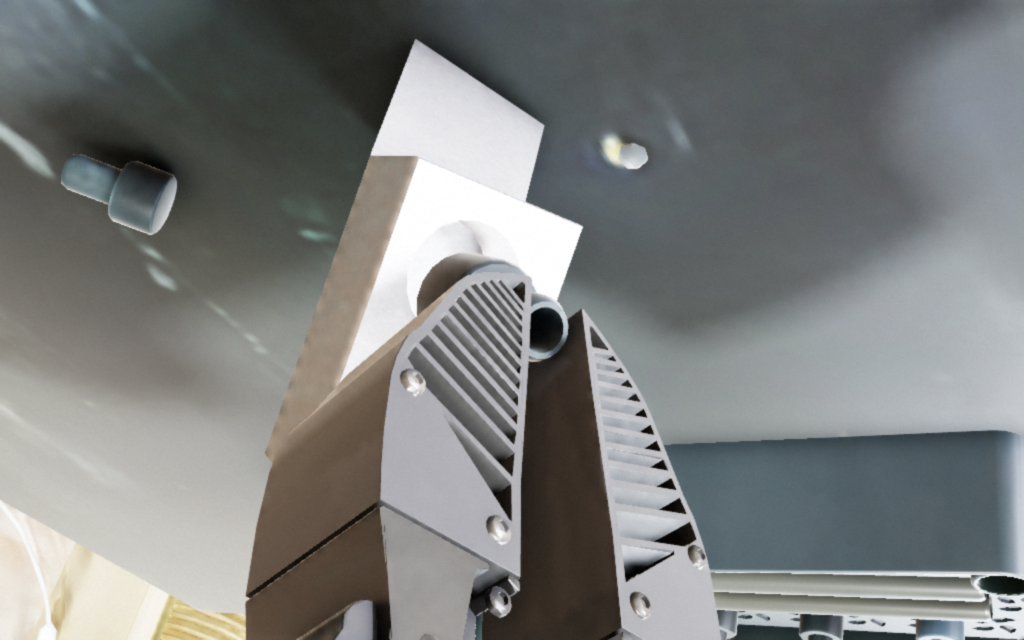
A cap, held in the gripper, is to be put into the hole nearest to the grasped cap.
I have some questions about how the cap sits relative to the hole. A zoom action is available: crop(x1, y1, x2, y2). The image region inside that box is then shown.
crop(280, 190, 600, 510)
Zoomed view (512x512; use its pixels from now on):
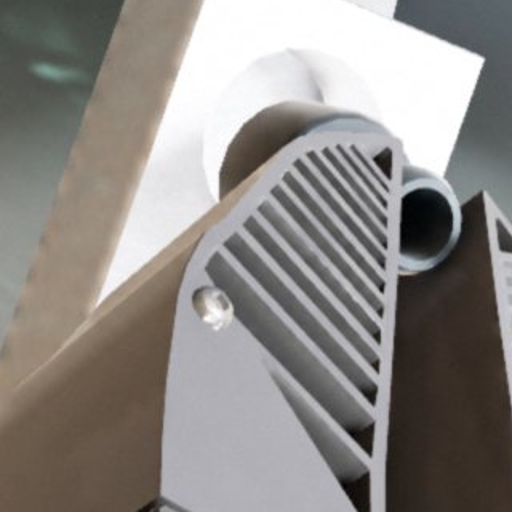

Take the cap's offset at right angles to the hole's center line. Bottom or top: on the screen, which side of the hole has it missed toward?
bottom

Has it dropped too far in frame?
Yes

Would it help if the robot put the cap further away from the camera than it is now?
Yes

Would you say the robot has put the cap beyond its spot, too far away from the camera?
No

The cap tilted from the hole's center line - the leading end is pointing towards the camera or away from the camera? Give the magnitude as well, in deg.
4° towards

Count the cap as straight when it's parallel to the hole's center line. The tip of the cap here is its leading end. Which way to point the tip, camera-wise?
Away from the camera.

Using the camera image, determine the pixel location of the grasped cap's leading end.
[290, 180]

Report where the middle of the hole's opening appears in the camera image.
[296, 147]

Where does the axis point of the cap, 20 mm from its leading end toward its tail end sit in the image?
[370, 207]

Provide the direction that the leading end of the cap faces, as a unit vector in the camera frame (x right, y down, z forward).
[-0.49, -0.16, 0.85]

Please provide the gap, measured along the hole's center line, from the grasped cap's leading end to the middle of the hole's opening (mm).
9

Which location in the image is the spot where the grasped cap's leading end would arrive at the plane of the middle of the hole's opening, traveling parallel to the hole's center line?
[263, 171]

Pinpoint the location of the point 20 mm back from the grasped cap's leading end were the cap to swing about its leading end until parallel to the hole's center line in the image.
[359, 205]
